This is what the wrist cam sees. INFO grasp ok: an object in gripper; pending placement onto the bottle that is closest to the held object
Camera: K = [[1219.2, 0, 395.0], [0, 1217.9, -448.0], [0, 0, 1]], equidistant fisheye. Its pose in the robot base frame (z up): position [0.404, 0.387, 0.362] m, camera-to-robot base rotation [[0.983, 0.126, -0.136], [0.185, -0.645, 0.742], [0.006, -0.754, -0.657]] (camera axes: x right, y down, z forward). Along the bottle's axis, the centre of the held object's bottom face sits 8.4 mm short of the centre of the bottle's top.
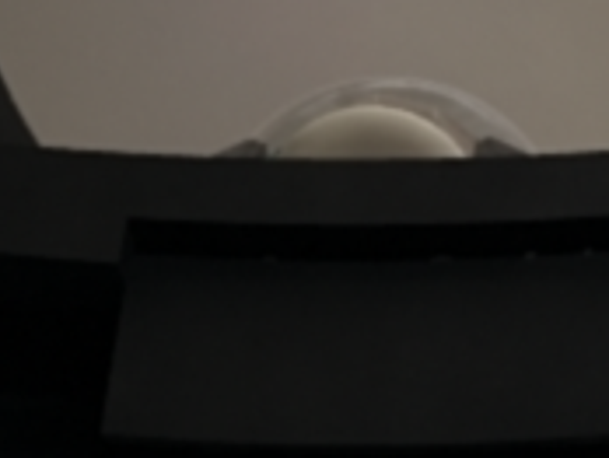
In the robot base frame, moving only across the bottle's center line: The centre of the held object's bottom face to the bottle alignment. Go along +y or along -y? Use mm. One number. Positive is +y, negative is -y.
9.9

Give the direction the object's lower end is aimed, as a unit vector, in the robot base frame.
[-0.09, 0.38, -0.92]

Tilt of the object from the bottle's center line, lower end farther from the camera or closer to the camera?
farther

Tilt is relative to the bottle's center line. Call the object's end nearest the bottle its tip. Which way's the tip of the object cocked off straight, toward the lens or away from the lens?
Away

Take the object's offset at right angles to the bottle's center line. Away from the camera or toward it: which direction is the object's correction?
Away from the camera.

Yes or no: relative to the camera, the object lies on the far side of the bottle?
No

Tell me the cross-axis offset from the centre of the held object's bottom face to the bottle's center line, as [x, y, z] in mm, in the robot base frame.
[0.4, 9.9, 0.0]
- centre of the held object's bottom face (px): [370, 209]
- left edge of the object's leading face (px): [262, 209]
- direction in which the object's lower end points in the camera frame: [-0.02, 0.44, 0.90]
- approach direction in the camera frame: [-0.01, 0.75, 0.66]
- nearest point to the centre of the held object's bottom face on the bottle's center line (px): [387, 144]
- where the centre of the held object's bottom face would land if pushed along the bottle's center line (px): [371, 227]
